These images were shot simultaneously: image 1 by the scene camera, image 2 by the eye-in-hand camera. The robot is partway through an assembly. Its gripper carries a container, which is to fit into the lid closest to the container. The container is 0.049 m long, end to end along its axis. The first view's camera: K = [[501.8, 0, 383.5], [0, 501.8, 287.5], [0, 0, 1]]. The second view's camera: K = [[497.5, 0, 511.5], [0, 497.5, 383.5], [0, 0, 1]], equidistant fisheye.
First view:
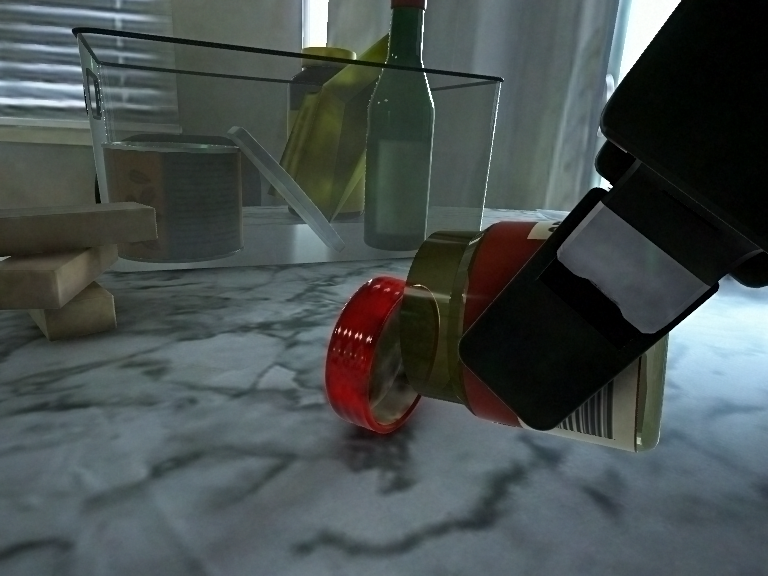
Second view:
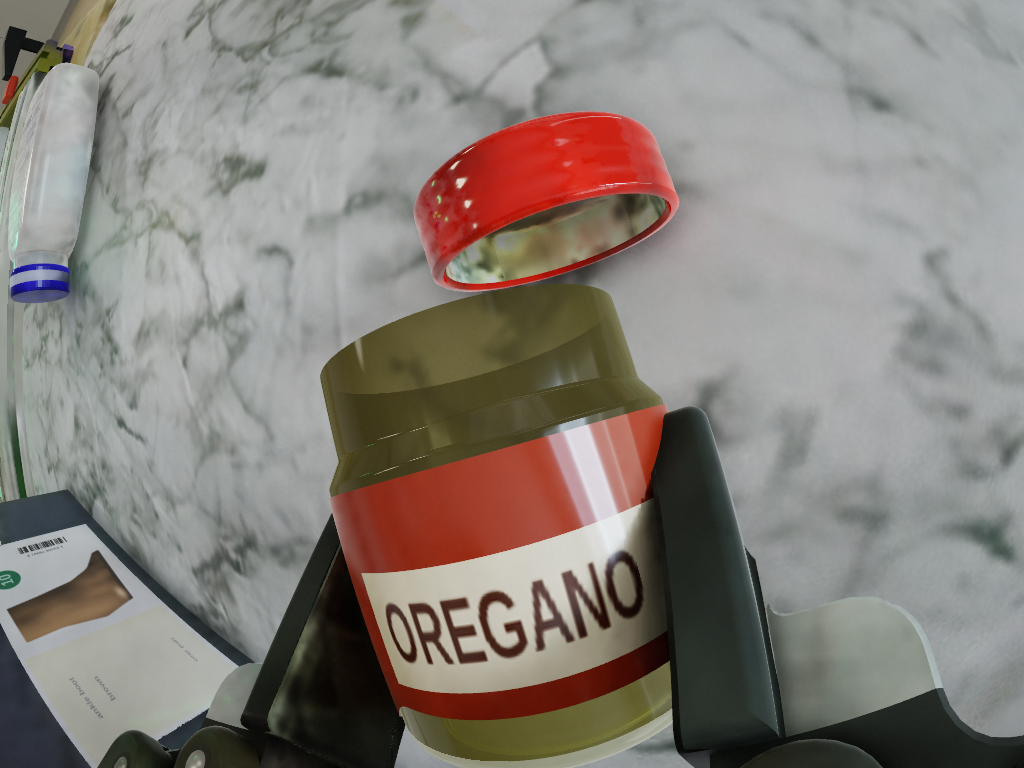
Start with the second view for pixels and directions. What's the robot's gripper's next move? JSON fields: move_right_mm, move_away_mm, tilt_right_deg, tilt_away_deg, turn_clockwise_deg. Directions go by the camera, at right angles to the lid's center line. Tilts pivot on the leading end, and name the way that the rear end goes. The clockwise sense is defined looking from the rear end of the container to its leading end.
{"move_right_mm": 17.4, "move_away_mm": 16.2, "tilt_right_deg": 0, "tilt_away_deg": 7, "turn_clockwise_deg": 0}
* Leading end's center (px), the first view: (439, 313)
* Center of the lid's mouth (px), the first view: (406, 359)
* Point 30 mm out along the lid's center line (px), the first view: (508, 389)
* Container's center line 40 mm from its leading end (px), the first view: (620, 332)
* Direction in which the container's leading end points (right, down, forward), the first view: [-0.86, -0.07, 0.50]
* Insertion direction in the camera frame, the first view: [-0.85, -0.19, 0.49]
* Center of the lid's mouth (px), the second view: (558, 246)
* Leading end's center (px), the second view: (468, 348)
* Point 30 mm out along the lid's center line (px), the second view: (613, 416)
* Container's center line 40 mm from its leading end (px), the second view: (551, 633)
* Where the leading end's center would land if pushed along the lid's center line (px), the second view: (440, 251)
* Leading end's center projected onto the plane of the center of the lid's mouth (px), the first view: (389, 301)
